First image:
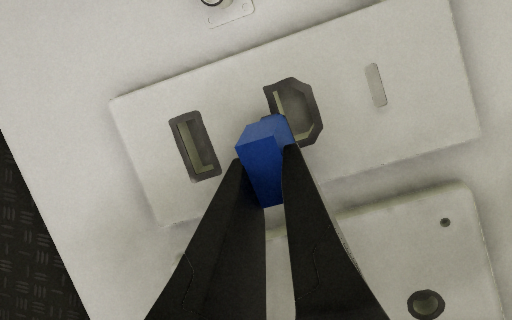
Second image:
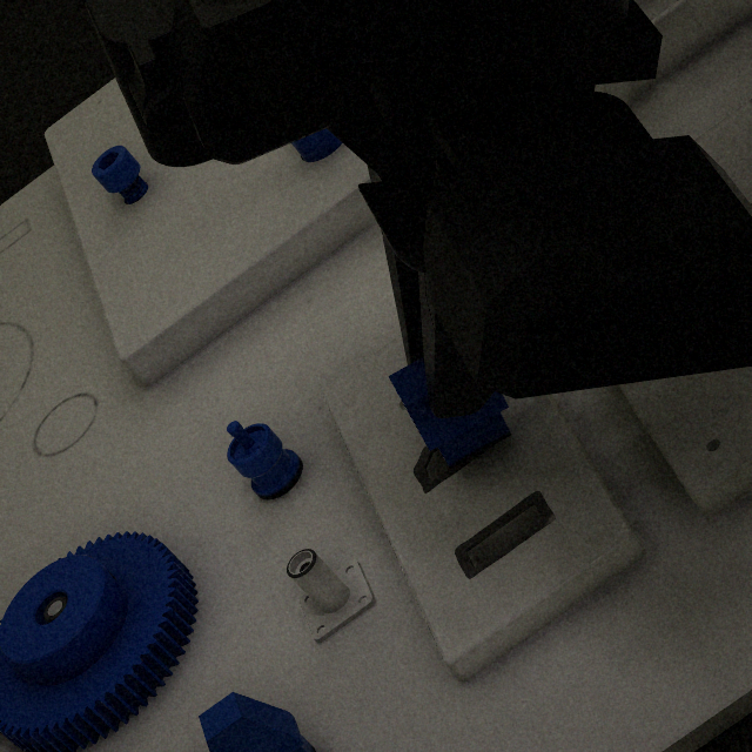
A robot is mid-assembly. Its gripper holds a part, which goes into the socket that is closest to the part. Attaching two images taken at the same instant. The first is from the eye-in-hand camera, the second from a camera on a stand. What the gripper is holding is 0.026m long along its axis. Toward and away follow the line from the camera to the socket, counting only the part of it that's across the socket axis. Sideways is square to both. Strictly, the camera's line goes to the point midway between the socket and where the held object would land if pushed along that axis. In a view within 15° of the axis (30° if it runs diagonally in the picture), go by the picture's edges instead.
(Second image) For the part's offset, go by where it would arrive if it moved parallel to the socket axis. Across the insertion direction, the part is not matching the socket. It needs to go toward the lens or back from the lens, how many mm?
Back from the lens, 7 mm.
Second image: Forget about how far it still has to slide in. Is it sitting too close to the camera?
Yes
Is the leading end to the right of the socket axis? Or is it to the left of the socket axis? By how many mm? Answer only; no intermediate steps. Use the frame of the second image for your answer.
4 mm right
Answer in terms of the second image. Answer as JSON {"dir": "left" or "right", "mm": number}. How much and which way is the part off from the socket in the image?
{"dir": "right", "mm": 4}
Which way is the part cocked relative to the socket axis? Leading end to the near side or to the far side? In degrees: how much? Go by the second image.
8° to the far side
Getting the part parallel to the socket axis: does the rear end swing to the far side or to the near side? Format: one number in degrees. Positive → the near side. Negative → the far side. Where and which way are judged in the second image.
-8
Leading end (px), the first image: [281, 136]
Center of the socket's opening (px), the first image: [295, 113]
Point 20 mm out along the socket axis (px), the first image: [290, 125]
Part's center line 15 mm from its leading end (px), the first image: [273, 156]
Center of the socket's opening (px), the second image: [456, 448]
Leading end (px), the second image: [475, 442]
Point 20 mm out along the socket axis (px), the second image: [412, 396]
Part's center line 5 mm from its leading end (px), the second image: [468, 428]
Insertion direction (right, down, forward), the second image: [0.54, 0.63, 0.56]
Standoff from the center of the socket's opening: 3 mm
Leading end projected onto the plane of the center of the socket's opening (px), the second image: [481, 450]
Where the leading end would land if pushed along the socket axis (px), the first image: [282, 134]
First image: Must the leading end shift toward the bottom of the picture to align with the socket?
No
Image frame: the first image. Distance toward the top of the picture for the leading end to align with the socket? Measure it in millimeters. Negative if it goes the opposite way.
7
